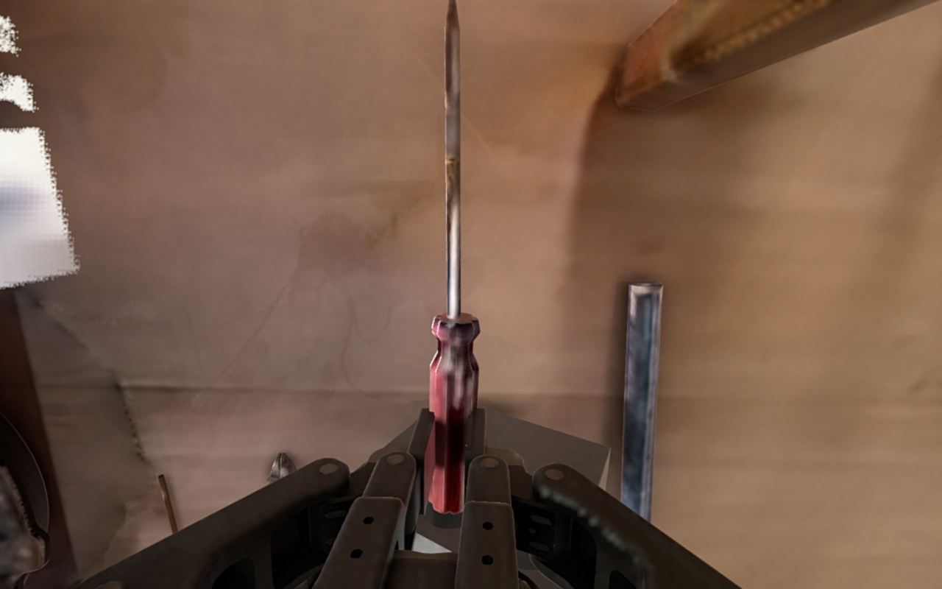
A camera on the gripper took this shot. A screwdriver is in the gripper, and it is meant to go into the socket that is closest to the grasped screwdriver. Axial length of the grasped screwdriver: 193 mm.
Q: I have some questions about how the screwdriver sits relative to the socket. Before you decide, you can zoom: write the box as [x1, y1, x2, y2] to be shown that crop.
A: [360, 329, 620, 589]
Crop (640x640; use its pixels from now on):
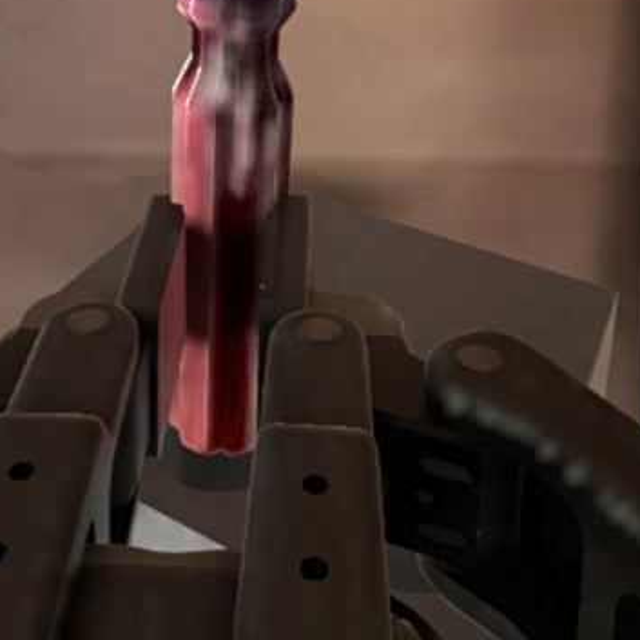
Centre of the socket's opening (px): (220, 439)
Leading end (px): (222, 425)
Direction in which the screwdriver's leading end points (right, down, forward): [-0.03, 0.97, 0.23]
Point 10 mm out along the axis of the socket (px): (220, 393)
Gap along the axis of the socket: 4.8 mm
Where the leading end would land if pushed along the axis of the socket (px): (222, 447)
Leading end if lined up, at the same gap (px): (220, 417)

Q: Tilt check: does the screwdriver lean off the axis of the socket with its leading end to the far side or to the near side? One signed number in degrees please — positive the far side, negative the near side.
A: -1.4

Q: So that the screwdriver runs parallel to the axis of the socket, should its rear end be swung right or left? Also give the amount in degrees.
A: 0.8 deg left

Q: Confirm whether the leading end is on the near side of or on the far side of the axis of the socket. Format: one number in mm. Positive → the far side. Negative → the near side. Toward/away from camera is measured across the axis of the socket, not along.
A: -1.9

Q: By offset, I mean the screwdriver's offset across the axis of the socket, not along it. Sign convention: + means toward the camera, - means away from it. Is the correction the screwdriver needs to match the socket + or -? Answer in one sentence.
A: The correction is -.
